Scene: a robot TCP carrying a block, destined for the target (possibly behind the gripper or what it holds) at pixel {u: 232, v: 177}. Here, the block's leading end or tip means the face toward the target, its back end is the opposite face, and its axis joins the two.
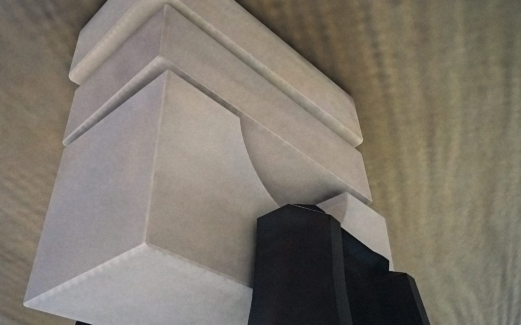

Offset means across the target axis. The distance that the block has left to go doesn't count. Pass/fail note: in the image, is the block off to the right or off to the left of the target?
Off to the right
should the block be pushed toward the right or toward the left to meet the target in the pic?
toward the left
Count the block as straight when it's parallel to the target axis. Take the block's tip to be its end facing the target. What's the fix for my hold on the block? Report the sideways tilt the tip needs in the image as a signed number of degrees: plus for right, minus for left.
-2.7°
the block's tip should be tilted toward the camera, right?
no
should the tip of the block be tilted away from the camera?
yes
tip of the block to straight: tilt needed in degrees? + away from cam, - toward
+3.4°
